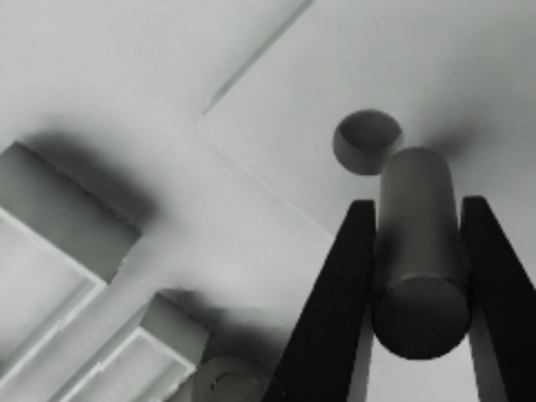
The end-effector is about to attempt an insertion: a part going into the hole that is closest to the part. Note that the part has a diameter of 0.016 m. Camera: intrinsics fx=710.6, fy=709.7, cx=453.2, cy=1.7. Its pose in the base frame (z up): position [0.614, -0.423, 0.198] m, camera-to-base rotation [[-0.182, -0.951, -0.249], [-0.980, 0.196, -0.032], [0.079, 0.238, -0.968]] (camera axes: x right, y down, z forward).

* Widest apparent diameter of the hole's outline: 72 px
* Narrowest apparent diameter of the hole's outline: 66 px
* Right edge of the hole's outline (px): (405, 143)
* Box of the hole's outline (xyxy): [333, 110, 404, 175]
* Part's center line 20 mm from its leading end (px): (417, 224)
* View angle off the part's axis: 26 deg
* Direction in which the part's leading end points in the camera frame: [-0.07, -0.21, 0.98]
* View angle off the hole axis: 25 deg
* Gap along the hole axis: 8.7 mm
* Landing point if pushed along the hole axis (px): (415, 161)

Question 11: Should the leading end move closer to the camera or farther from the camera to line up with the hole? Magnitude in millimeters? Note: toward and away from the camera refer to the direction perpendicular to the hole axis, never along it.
4.7 mm closer

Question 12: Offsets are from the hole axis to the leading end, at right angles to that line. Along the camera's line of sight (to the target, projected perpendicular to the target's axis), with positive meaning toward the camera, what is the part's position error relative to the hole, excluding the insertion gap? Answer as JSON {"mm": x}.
{"mm": -4.7}

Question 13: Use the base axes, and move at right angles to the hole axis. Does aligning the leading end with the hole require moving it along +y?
Yes

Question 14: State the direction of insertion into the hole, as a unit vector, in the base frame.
[0.00, 0.00, -1.00]

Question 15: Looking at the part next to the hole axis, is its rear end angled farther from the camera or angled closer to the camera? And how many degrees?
2 deg closer

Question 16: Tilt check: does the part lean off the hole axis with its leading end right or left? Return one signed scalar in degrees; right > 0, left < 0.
1

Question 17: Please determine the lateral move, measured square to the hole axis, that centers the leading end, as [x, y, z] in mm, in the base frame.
[6.9, 9.6, 0.0]

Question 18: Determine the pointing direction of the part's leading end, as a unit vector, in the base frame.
[-0.03, 0.00, -1.00]
